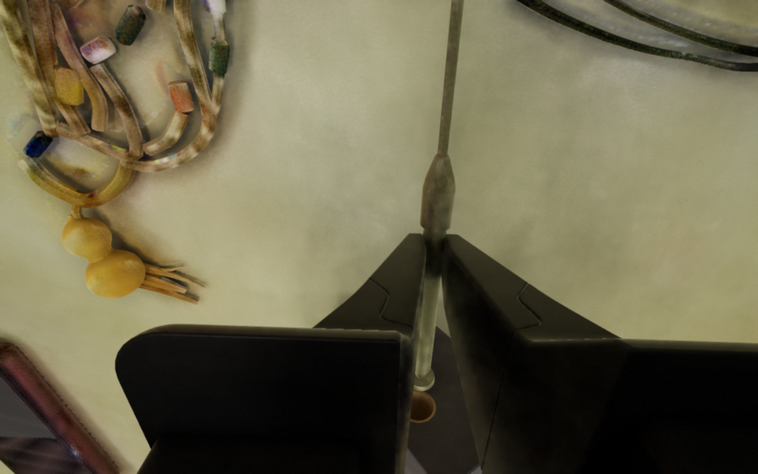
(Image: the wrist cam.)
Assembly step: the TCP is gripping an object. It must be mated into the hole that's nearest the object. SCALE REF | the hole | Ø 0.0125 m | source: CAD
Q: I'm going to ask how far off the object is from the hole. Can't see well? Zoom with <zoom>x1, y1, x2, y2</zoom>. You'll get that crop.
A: <zoom>300, 270, 490, 460</zoom>
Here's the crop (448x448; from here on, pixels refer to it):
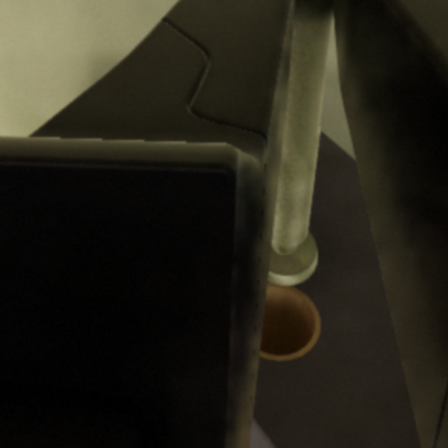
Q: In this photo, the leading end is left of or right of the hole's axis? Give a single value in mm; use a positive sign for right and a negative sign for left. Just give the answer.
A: 0.1
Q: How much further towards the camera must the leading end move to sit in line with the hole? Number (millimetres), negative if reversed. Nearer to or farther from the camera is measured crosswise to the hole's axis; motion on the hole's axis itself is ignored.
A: 1.5
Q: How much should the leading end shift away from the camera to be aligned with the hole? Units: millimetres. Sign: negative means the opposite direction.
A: -1.5
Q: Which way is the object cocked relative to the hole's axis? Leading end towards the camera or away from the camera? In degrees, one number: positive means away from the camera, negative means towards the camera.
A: 5
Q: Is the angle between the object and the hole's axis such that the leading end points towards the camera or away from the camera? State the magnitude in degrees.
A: 5 degrees away
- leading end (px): (282, 261)
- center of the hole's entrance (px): (276, 320)
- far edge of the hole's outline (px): (279, 287)
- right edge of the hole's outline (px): (315, 325)
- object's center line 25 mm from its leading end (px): (293, 156)
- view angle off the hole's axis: 36 degrees
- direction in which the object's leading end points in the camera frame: [0.00, 0.82, 0.57]
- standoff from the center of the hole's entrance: 12.5 mm
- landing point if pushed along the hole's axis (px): (278, 312)
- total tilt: 5 degrees
